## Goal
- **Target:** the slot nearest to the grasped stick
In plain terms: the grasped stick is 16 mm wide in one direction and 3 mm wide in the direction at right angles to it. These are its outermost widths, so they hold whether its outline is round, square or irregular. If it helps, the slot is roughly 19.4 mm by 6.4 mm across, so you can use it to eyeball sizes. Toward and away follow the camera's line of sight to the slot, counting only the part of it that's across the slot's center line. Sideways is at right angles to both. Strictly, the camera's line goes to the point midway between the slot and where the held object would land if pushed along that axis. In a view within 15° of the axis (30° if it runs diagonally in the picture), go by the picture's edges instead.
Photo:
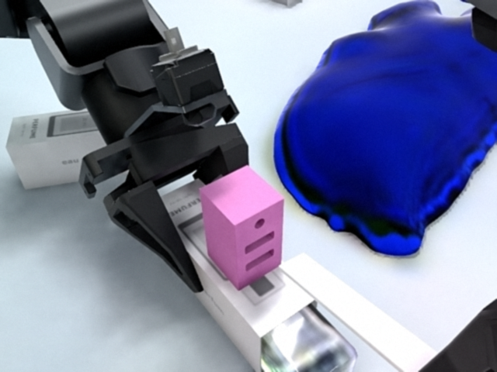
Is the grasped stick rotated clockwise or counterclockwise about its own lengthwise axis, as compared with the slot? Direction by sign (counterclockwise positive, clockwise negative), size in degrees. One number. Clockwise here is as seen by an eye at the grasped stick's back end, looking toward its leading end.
-1
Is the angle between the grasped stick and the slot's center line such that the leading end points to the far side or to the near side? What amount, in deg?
17° to the far side
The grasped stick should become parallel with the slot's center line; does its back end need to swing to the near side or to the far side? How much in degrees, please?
17° to the far side
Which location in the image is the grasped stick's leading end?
[291, 261]
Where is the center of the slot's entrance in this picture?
[259, 242]
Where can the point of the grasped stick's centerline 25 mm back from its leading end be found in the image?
[322, 285]
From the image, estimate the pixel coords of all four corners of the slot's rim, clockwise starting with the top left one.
[244, 247], [274, 230], [274, 238], [245, 254]
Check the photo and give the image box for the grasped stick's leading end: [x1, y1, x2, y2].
[277, 252, 304, 270]
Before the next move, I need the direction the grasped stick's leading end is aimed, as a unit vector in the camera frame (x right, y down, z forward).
[-0.50, -0.33, 0.80]
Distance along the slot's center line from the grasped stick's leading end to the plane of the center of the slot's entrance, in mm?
20 mm
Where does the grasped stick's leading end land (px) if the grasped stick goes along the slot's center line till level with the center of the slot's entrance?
[267, 237]
